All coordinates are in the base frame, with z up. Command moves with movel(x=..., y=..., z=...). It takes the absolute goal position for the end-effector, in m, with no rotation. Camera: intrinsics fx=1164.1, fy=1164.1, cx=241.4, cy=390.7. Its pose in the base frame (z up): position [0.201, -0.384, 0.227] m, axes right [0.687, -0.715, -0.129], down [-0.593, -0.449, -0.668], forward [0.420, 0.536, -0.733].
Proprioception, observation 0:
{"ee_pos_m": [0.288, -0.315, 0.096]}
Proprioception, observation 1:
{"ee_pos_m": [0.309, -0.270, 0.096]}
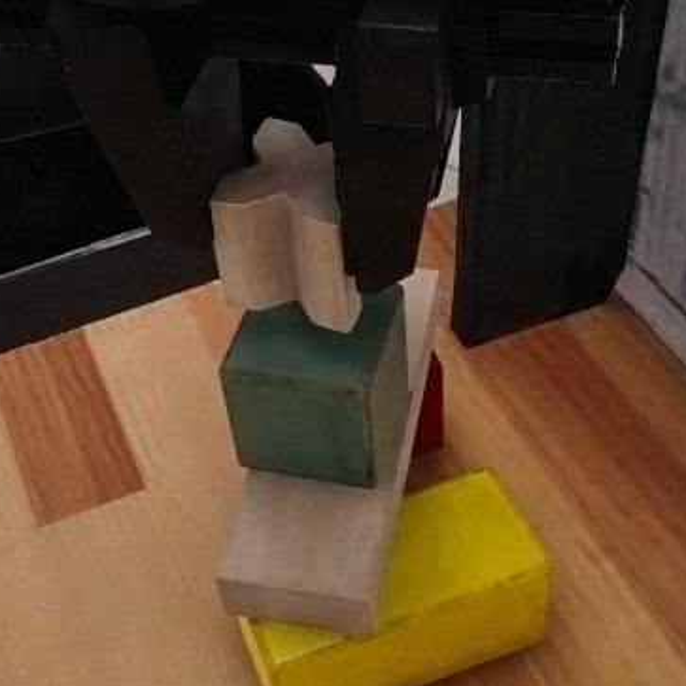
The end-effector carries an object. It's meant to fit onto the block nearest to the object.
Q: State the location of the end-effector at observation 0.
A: [0.288, -0.315, 0.096]
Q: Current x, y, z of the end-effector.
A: [0.309, -0.270, 0.096]
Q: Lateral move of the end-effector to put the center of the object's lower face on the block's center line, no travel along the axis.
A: movel(x=0.306, y=-0.271, z=0.096)
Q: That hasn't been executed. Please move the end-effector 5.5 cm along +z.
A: movel(x=0.309, y=-0.270, z=0.151)
